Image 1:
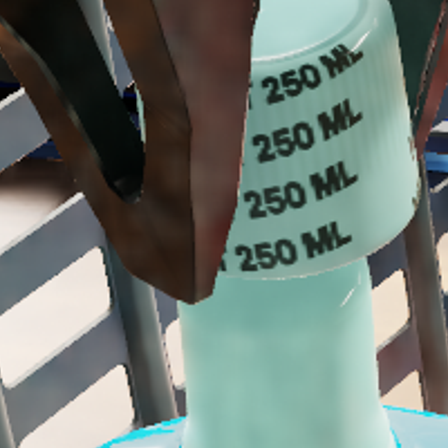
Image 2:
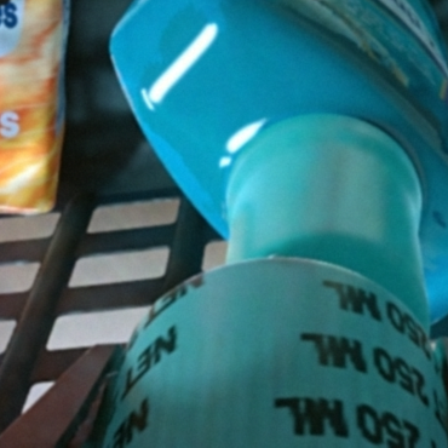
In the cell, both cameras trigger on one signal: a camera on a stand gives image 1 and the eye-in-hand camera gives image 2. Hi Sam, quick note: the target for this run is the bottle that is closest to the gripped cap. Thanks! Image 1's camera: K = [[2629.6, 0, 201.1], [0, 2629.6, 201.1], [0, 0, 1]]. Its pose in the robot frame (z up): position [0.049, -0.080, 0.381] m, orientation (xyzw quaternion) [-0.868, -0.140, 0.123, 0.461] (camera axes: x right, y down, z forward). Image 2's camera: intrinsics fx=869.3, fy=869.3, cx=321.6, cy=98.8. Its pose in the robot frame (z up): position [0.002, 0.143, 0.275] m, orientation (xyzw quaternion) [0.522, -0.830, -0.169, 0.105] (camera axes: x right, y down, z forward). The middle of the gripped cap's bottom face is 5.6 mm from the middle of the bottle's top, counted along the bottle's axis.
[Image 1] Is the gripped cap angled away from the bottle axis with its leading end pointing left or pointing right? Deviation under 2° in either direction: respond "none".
right
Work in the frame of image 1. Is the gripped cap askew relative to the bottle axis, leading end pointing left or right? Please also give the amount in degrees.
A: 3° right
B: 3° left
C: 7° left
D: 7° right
A
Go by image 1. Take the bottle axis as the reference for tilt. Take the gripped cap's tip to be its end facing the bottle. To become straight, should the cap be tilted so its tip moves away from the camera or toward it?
It should be tilted so its tip moves away from the camera.
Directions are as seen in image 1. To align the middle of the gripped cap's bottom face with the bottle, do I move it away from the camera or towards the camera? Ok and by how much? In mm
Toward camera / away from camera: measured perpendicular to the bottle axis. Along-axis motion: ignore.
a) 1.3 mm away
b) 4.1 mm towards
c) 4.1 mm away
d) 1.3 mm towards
b
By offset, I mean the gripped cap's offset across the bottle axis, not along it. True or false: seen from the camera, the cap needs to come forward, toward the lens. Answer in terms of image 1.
True
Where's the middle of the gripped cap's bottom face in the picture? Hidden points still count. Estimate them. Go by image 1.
(288, 213)
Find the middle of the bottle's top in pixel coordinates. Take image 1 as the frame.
(272, 270)
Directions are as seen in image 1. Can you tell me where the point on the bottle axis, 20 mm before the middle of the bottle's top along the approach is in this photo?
(260, 134)
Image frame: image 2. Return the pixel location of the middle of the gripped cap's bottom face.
(280, 375)
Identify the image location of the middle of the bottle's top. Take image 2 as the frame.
(323, 332)
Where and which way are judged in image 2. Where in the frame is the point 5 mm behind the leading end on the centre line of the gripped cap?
(279, 411)
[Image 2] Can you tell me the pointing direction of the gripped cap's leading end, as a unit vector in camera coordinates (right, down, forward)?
[-0.02, -0.45, 0.89]
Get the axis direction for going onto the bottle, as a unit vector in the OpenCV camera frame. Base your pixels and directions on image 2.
[0.00, -0.39, 0.92]
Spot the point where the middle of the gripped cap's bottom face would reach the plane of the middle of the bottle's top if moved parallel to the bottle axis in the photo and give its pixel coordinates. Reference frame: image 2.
(282, 341)
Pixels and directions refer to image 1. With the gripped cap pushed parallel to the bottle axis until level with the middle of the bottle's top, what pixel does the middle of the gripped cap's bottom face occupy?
(291, 250)
